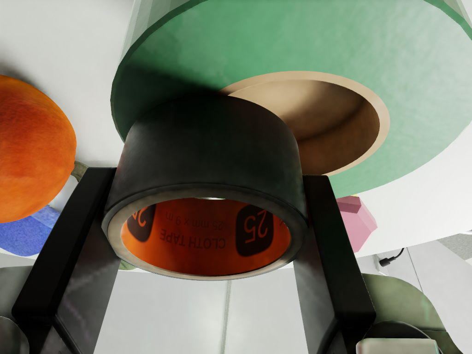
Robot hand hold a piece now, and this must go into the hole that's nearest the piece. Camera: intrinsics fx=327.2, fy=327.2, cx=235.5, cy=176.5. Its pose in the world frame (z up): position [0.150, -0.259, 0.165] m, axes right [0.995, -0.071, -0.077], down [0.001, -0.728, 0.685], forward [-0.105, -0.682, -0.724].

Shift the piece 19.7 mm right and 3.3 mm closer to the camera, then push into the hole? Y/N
No. Swing the piece's back end 11° farther from the camera, pivoting on its leading end. Then make that move, and slide it straight in.

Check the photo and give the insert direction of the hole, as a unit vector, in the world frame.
[-0.02, 0.33, -0.94]

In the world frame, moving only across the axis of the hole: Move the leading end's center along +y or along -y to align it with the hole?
+y

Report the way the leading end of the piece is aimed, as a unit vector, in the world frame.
[-0.07, 0.14, -0.99]

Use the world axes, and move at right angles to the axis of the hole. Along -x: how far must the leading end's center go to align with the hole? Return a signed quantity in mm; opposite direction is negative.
-19.9

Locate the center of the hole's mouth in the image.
(285, 141)

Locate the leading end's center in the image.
(212, 160)

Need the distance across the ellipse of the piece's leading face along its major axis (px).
173

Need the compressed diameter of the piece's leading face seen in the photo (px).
113

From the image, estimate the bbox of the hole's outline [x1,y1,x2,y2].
[196, 79, 379, 180]

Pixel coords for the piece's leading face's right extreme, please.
(297, 159)

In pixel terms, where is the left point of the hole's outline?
(197, 141)

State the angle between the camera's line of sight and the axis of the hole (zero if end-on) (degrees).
57

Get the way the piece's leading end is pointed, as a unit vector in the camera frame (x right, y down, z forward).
[0.00, -0.78, 0.62]

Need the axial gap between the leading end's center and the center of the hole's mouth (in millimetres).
4.3

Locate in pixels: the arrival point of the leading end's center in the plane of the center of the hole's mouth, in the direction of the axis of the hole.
(213, 147)

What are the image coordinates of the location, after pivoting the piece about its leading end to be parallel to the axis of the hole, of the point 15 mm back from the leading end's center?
(209, 211)

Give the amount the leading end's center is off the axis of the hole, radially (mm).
20.0
